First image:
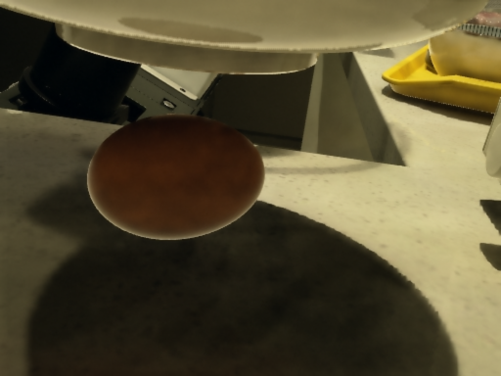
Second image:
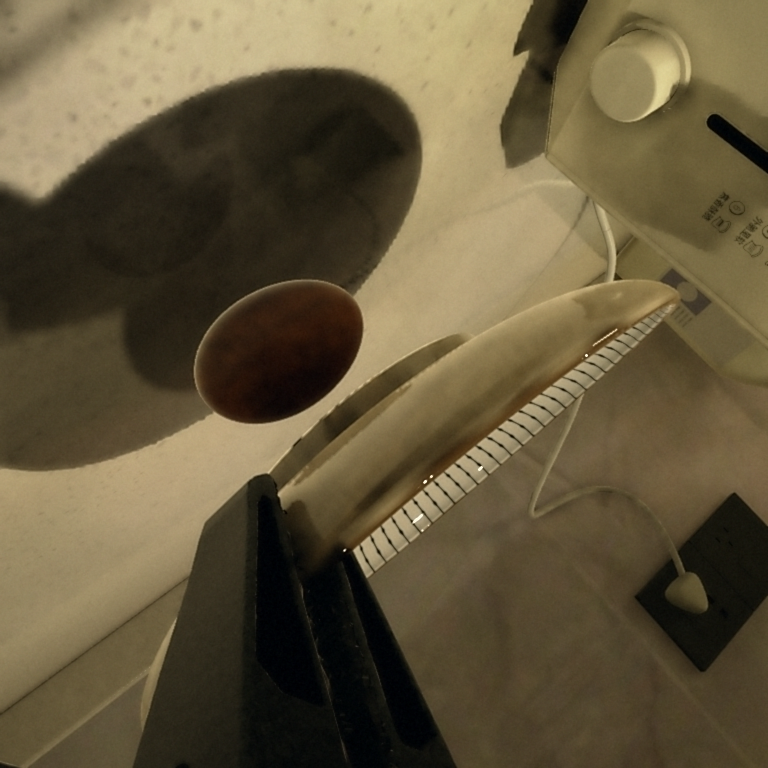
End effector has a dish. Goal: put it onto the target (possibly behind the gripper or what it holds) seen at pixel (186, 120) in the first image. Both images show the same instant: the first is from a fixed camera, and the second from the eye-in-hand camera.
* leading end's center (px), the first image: [190, 45]
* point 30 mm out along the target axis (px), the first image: [194, 27]
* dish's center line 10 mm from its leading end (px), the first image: [193, 15]
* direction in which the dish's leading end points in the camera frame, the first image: [-0.12, 0.92, 0.37]
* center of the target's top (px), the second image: [320, 392]
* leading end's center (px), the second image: [361, 429]
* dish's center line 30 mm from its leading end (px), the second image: [427, 508]
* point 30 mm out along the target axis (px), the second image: [378, 462]
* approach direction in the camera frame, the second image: [-0.63, -0.74, 0.22]
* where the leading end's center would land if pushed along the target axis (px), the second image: [316, 375]
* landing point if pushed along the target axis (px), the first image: [185, 106]
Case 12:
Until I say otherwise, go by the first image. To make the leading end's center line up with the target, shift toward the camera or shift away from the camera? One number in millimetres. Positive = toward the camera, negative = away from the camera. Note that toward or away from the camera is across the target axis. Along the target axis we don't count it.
+17
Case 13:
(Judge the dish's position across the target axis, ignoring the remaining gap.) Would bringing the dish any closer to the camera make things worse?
No
